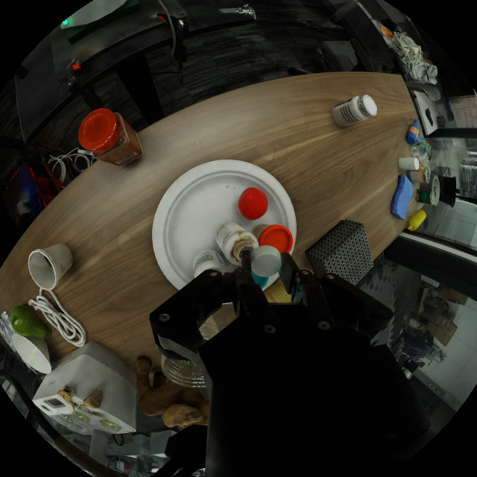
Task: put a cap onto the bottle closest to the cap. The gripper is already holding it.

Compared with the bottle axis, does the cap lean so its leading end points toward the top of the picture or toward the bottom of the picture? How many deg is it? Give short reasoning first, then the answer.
Leading end at [265, 257]
10 mm back along its center line: [266, 265]
If it were straight, that would be at [269, 261]
The difference has a component of 3.5 px toward the bottom of the picture
At about 1.11 px/mm, that's 3.5 / 1.11 = 3.2 mm
Its tail end leans asin(3.2 / 10) = 19° that way, so its leading end points toward the top of the picture
=> 19° up

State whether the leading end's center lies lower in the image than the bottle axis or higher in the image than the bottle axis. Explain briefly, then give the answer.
Leading end at [265, 257], bottle at [247, 254]
Gap along the axis ≈ 37.1 mm
Pushed straight on, it lands at [251, 246]
Its miss has a component of 8.6 px toward the top of the picture
Scale that way ≈ 0.9 px/mm
Offset = 8.6 / 0.9 = 9.6 mm
=> higher

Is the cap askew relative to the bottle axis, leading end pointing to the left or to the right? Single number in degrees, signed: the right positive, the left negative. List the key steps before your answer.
Leading end at [265, 257]
10 mm back along its center line: [266, 265]
If it were straight, that would be at [269, 261]
The difference has a component of 2.9 px to the left
At about 1.1 px/mm, that's 2.9 / 1.1 = 2.6 mm
Its tail end leans asin(2.6 / 10) = 15° that way, so its leading end points to the right
=> 15
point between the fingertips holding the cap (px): [263, 260]
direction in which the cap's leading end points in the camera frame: [0.02, -0.54, 0.84]
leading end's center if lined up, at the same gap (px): [260, 268]
